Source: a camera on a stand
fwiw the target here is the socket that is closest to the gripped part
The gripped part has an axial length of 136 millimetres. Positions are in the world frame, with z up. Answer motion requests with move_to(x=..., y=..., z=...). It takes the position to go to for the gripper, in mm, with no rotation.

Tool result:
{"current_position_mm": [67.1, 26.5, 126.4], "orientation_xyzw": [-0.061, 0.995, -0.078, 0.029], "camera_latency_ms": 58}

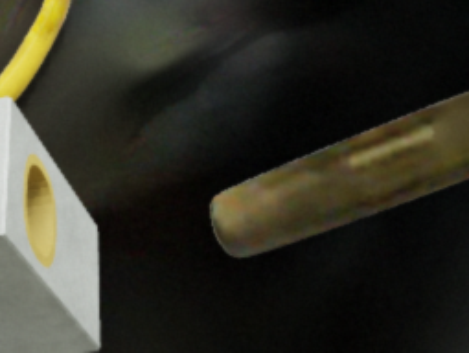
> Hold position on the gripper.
move_to(x=67.1, y=26.5, z=126.4)
